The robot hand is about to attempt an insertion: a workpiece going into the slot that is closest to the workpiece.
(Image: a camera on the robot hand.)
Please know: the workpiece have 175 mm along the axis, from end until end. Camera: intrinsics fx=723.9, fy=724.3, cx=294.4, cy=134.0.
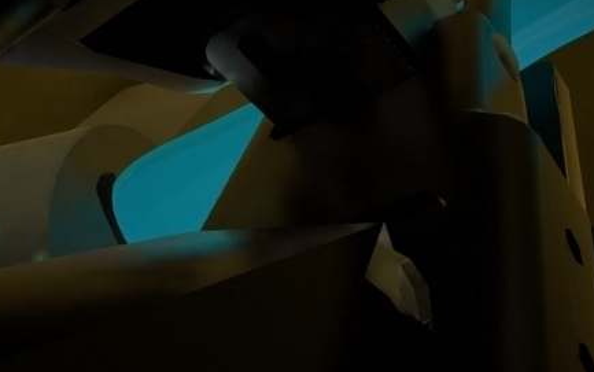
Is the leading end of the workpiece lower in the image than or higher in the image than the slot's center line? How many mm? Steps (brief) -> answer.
Leading end at (132, 239), slot at (131, 237)
Gap along the axis ≈ 1.7 mm
Pushed straight in, it lands at (125, 240)
Its miss has a component of 2.3 px down in the image
Scale that way ≈ 5.1 px/mm
Offset = 2.3 / 5.1 = 0.5 mm
So: lower, 0.5 mm
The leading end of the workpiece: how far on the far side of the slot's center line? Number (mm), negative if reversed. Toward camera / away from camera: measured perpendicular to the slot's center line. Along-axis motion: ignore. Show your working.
Leading end at (132, 239), slot at (131, 237)
Gap along the axis ≈ 1.7 mm
Pushed straight in, it lands at (125, 240)
Its miss has a component of 5.6 px towards the camera
Scale that way ≈ 3.12 px/mm
Offset = 5.6 / 3.12 = 1.8 mm
So: -1.8
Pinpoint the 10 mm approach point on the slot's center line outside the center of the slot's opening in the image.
(173, 231)
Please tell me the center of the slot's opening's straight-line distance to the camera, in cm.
14.9 cm
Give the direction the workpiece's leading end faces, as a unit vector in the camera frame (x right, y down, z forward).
[-0.82, 0.47, 0.34]
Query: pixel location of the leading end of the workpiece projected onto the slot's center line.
(137, 236)
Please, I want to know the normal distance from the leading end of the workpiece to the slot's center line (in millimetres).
1.9 mm
